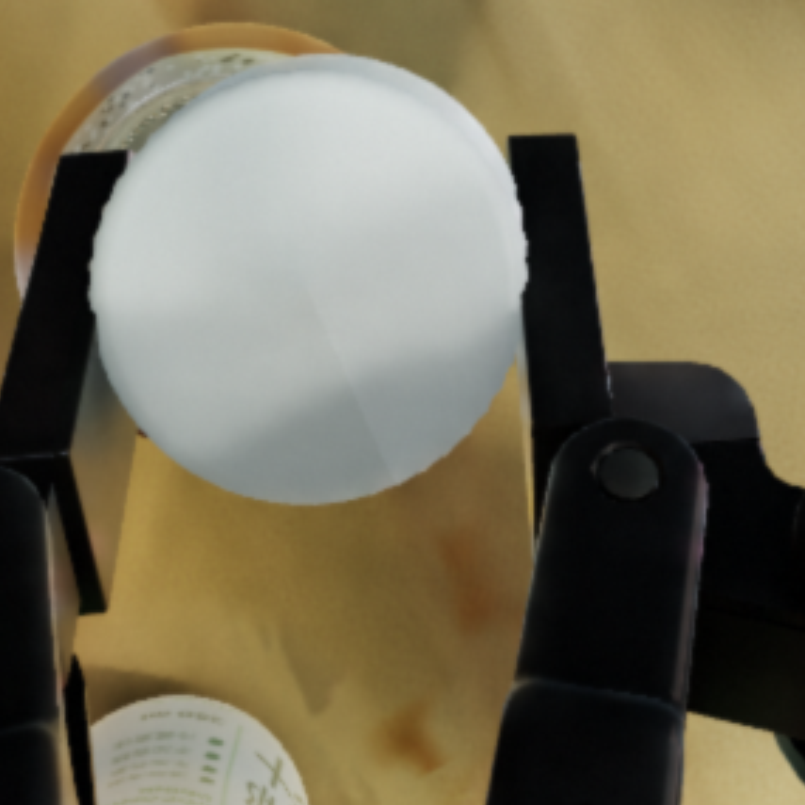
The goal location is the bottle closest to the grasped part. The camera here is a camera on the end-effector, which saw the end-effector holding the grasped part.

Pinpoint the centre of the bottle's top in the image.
(220, 209)

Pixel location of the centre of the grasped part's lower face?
(325, 256)

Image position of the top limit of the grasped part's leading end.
(327, 53)

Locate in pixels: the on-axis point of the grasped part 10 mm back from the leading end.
(314, 276)

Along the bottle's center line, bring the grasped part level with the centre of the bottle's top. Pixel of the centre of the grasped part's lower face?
(317, 266)

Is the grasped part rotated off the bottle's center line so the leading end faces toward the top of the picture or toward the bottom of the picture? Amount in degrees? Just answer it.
Up, 12°

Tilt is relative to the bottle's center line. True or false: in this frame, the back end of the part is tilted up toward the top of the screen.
False

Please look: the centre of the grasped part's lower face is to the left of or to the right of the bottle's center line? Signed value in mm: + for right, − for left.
+11.5

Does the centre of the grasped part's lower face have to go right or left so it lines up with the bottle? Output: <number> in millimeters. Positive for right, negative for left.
-11.5

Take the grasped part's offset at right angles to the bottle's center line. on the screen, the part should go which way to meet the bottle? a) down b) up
b

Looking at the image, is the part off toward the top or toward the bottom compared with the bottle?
It's off toward the bottom of the image.

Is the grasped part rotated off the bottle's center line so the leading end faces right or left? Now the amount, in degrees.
Right, 6°

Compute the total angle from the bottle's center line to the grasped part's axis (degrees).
14°
